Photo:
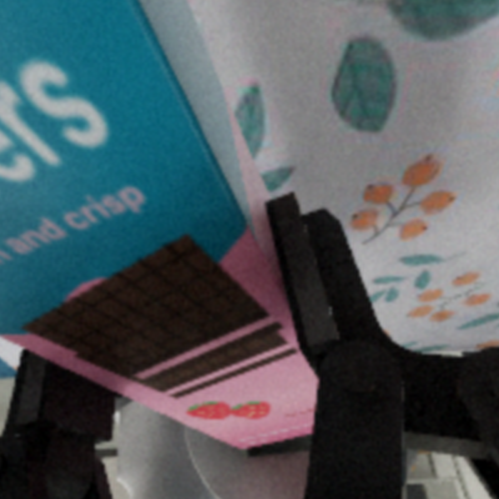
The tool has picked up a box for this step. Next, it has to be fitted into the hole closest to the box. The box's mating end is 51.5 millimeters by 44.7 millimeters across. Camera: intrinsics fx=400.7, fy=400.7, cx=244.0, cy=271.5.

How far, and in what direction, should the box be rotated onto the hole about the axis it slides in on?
5 degrees clockwise
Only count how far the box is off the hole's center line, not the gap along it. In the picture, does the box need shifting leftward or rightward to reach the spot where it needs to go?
It needs shifting rightward.
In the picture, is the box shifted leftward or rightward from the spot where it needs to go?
It's shifted leftward.
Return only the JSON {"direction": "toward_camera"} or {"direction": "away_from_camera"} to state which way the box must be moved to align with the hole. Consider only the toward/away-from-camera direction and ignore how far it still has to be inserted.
{"direction": "toward_camera"}
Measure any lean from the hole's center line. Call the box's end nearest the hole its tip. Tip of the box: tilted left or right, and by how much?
Right by 9°
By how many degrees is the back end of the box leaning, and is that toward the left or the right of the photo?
9°, toward the left.
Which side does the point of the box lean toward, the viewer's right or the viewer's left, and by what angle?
The viewer's right, 9°
